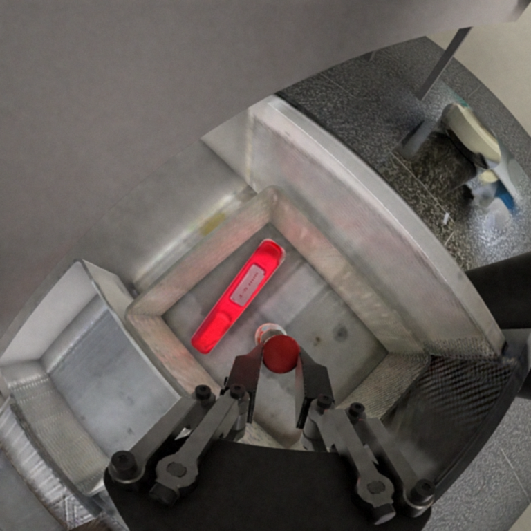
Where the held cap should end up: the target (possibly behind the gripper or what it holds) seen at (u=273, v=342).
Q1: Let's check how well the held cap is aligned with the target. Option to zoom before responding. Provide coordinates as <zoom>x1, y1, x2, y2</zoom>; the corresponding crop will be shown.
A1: <zoom>220, 300, 320, 400</zoom>
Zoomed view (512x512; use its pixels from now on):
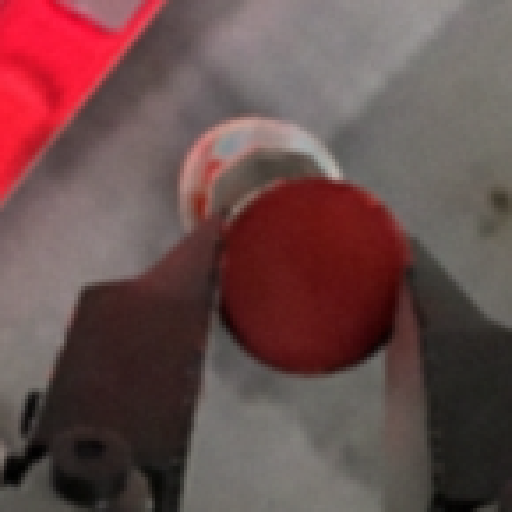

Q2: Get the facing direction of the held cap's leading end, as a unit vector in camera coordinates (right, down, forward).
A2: [-0.02, 0.26, 0.97]

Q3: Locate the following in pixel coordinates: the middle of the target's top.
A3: (274, 215)

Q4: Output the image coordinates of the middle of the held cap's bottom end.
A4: (305, 271)

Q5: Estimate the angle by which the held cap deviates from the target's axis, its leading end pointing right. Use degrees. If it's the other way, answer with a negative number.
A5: 0.9

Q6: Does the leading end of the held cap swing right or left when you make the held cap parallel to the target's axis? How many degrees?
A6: Left, 0.9°

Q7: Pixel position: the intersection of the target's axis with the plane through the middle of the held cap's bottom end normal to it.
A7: (279, 222)

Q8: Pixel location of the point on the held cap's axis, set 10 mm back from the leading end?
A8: (311, 277)

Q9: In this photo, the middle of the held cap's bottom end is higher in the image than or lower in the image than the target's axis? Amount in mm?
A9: Lower, 6.1 mm

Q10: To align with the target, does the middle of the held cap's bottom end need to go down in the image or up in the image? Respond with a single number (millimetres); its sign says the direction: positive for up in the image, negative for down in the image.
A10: 6.1

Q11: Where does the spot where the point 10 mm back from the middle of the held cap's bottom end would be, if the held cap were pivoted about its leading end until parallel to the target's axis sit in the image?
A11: (313, 282)

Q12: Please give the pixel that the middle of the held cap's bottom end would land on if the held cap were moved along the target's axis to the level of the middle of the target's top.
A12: (298, 262)

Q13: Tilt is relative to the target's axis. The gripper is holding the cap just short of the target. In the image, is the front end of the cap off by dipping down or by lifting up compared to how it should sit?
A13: down

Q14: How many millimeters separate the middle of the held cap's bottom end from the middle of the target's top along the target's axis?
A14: Unclear from nearly end-on: roughly 0 to 11 mm. A side view would help.

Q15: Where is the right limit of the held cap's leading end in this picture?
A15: (399, 268)
